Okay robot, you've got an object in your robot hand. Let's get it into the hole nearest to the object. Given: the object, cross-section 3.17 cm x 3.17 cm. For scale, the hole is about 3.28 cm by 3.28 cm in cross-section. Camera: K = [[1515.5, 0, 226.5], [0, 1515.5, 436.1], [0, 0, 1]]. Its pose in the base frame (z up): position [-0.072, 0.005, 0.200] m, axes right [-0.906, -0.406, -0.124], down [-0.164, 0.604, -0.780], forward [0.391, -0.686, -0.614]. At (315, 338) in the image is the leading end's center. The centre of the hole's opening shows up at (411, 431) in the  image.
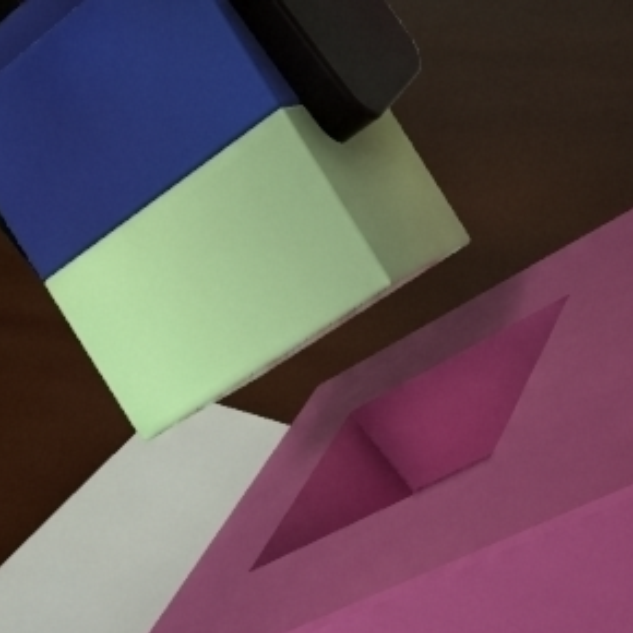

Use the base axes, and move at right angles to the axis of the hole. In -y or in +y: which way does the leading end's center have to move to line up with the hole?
+y

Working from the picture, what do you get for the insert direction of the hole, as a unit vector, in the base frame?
[-0.60, 0.06, -0.79]

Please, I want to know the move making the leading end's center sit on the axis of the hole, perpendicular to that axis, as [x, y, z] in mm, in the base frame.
[-2.3, 0.7, 1.8]

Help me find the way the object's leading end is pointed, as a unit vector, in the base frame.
[-0.62, 0.29, -0.73]

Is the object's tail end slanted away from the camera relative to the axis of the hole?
yes

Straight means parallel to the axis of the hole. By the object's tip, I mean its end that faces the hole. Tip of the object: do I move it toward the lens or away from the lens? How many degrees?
Away from the lens, 13°

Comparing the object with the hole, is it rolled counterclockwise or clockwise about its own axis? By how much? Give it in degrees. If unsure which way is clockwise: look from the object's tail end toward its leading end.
12° counterclockwise

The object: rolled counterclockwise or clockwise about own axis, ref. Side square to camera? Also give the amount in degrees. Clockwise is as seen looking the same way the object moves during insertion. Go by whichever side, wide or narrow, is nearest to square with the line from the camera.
22° clockwise

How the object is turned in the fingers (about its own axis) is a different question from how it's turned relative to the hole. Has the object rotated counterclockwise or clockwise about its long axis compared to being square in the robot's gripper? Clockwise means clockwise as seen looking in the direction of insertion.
counterclockwise
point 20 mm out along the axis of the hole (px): (296, 287)
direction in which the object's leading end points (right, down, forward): [0.53, 0.85, 0.01]

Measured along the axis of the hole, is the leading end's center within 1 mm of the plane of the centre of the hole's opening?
no
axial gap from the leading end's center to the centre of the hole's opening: 14.1 mm
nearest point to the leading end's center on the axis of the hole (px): (331, 331)
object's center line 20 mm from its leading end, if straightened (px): (198, 191)
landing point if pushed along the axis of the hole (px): (393, 437)
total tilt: 14°
